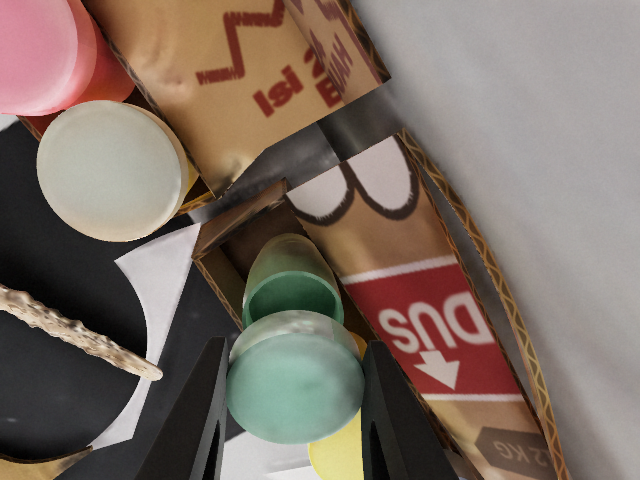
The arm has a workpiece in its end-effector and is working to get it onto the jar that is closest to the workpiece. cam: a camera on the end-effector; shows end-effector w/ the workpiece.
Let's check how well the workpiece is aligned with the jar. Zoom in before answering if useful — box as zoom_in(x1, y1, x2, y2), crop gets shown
zoom_in(140, 180, 440, 480)
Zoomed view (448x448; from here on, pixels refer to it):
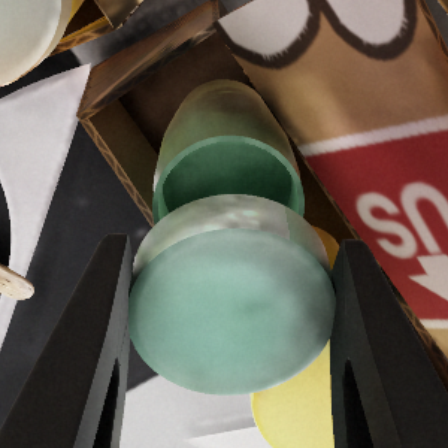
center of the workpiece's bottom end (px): (231, 277)
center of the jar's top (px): (229, 207)
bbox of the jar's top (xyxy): [152, 135, 304, 276]
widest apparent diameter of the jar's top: 153 px
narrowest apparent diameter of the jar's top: 140 px
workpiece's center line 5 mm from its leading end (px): (232, 299)
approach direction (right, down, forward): [-0.09, -0.24, 0.97]
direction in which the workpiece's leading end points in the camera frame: [-0.07, -0.37, 0.93]
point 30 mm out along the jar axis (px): (237, 312)
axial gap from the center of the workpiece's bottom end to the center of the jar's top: 8.4 mm
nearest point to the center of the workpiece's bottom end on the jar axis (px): (230, 230)
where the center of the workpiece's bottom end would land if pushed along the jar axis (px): (230, 251)
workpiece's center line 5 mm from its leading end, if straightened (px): (233, 295)
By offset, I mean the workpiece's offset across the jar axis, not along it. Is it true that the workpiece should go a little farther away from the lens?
No
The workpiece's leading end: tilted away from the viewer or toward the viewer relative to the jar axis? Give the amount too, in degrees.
8° toward
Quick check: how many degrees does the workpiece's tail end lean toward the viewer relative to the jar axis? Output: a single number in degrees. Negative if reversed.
-8
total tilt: 8°
